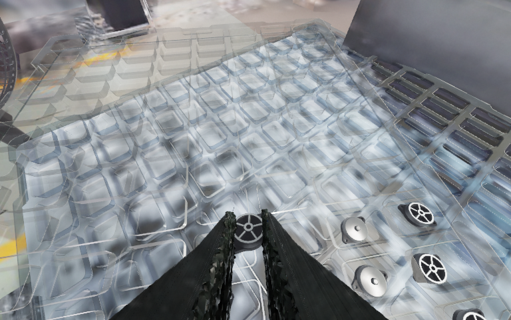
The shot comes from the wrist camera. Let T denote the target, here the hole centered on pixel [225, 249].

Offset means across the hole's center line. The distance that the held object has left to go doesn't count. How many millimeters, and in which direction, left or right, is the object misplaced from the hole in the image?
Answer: 17.1 mm, right
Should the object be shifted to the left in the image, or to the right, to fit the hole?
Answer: It should be shifted to the left.
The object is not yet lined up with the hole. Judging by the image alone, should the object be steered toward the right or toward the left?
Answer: Toward the left
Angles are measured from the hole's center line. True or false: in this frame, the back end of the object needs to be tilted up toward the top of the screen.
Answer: False
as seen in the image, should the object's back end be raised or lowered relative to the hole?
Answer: it should be lowered.
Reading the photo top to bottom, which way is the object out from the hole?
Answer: Toward the top
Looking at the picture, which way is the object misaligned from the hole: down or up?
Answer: Up
